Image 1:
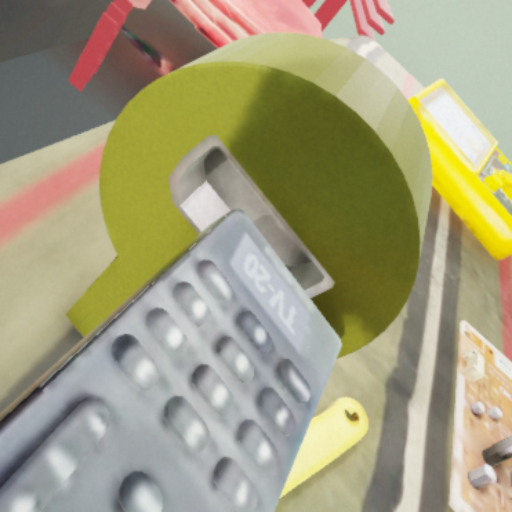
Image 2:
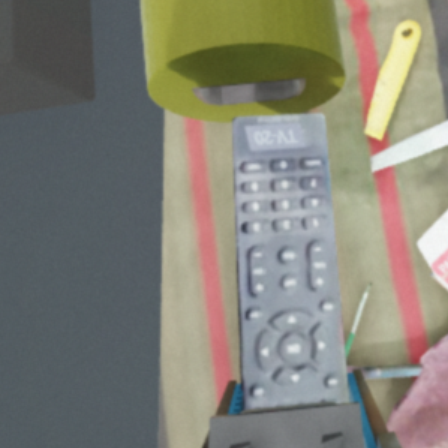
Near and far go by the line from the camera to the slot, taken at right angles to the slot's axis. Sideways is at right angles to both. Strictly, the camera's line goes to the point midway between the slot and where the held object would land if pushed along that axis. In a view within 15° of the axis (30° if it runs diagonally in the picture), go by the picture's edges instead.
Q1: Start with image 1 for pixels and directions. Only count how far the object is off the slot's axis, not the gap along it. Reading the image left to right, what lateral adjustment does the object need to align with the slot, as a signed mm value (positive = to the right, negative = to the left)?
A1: -13 mm

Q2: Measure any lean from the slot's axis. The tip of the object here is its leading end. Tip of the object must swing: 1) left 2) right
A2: 1

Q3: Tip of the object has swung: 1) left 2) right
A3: 2
